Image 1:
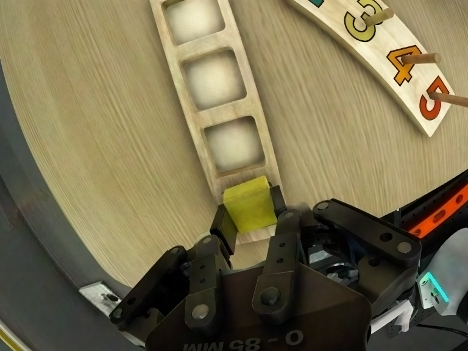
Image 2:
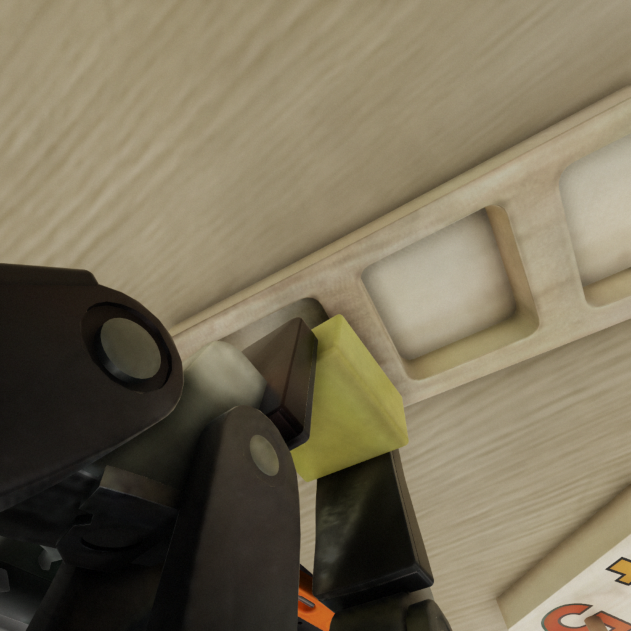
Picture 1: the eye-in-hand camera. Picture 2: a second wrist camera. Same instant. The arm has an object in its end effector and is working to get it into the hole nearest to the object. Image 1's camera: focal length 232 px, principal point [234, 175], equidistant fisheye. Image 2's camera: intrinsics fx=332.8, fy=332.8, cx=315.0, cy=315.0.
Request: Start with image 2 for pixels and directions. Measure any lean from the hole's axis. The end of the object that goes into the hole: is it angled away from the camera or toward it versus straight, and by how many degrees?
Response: Toward the camera, 3°
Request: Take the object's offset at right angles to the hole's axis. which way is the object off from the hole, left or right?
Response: right
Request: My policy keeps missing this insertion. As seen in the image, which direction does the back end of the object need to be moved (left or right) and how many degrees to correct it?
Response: Right, 5 degrees
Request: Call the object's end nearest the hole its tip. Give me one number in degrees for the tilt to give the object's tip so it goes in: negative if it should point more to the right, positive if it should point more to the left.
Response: +5°
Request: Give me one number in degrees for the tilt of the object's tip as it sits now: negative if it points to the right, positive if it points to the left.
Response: -5°
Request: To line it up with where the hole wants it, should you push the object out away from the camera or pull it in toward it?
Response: Push out
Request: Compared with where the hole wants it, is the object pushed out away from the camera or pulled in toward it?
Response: Pulled in
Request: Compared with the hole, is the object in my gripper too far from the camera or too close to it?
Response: It's too close to the camera.
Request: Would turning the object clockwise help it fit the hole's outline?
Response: Yes.
